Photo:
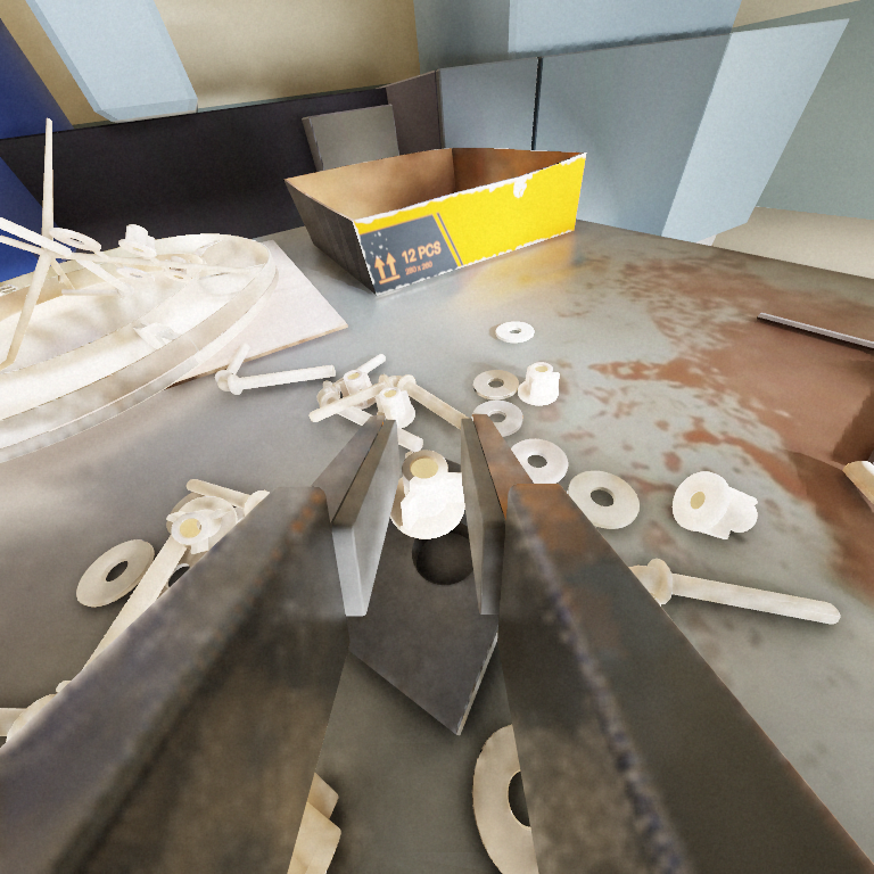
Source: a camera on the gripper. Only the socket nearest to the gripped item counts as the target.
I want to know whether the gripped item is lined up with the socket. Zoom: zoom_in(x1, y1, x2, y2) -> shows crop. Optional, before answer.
zoom_in(340, 430, 520, 610)
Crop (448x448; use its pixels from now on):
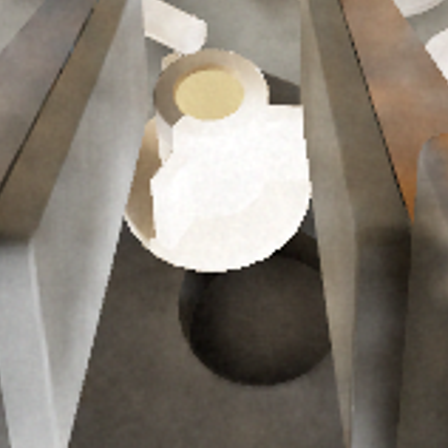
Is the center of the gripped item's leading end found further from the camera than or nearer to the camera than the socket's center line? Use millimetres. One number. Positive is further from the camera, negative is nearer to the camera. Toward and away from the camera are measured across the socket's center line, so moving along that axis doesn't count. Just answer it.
4.1
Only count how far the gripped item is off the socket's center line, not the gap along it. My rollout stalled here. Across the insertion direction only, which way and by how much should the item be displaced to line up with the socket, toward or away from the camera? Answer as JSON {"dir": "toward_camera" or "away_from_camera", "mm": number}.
{"dir": "toward_camera", "mm": 4.1}
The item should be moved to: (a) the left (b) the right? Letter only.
b
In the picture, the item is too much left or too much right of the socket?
Too much left
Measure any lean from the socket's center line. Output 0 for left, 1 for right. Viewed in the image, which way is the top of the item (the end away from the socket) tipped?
1
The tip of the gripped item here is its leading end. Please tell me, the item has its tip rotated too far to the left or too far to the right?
Too far to the left.
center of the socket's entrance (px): (261, 298)
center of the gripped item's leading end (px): (215, 182)
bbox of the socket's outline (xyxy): [178, 222, 346, 386]
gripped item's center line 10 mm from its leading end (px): (212, 136)
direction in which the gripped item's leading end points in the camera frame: [0.01, 0.69, 0.72]
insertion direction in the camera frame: [0.11, 0.69, 0.72]
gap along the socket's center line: 26.4 mm
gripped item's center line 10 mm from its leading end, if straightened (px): (203, 136)
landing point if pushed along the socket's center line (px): (238, 277)
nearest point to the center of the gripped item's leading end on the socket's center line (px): (242, 205)
